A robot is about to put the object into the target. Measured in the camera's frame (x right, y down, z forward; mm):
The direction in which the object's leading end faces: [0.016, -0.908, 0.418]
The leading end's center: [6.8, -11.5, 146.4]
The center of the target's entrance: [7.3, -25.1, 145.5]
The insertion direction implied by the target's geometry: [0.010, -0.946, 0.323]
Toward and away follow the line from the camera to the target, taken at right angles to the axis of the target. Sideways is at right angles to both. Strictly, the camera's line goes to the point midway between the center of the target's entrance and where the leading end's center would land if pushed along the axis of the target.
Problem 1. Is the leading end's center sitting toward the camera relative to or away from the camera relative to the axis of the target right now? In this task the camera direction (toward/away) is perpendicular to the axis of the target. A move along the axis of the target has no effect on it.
away

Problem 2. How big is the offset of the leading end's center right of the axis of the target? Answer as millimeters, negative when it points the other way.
-0.6

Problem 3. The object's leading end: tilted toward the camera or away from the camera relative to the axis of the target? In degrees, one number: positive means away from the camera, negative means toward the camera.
+6

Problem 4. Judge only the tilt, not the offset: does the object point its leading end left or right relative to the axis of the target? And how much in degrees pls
0 deg
